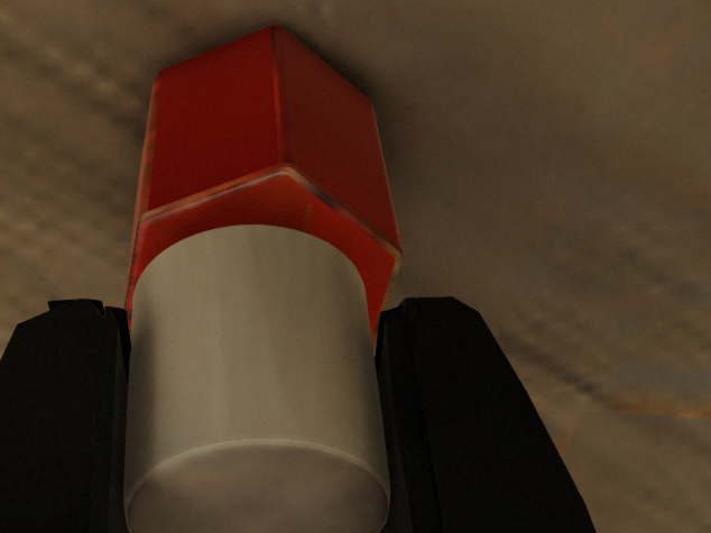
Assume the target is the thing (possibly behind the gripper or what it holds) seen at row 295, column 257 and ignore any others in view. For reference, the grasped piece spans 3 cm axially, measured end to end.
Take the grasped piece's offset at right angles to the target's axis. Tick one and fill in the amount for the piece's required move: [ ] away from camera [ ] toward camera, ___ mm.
Away from camera, 9.0 mm
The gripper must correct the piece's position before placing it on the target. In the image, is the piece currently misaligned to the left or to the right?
To the left
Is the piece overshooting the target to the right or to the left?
left
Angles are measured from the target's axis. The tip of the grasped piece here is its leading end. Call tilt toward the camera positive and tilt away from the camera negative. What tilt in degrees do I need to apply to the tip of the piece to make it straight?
-10°
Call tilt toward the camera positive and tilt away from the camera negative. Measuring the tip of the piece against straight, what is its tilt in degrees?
+10°
